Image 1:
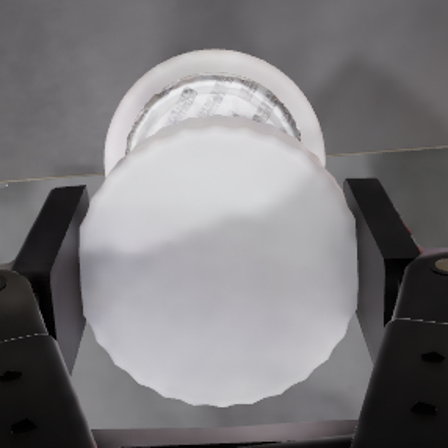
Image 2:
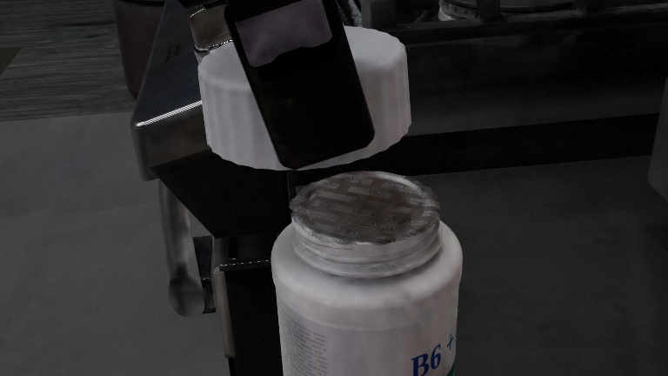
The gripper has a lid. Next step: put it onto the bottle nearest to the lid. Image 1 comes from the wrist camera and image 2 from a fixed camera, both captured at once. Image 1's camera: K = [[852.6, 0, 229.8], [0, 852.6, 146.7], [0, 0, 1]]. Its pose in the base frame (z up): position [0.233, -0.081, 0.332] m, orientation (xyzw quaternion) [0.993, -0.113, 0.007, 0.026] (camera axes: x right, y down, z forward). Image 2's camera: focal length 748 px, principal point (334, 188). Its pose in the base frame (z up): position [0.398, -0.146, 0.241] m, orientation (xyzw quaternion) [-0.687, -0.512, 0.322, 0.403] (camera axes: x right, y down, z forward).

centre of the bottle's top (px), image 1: (215, 166)
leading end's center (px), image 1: (220, 245)
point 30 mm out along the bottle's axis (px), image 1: (215, 177)
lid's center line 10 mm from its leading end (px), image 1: (219, 257)
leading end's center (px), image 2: (308, 126)
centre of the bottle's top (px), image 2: (364, 203)
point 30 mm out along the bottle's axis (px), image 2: (363, 98)
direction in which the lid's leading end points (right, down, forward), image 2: [0.08, 0.89, 0.45]
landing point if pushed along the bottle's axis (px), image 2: (312, 207)
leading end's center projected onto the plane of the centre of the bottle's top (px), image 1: (219, 228)

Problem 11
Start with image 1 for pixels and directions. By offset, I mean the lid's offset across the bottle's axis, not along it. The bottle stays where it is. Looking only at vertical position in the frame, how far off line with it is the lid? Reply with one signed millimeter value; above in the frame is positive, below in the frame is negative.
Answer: -13.9 mm

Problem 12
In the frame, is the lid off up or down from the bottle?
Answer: down

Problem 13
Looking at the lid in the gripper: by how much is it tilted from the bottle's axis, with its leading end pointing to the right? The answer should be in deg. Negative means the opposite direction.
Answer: 1

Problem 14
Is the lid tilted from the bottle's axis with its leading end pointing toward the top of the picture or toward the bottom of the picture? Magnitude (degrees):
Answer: 3 degrees up

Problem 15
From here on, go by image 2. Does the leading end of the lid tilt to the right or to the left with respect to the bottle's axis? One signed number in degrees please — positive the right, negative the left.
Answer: 3
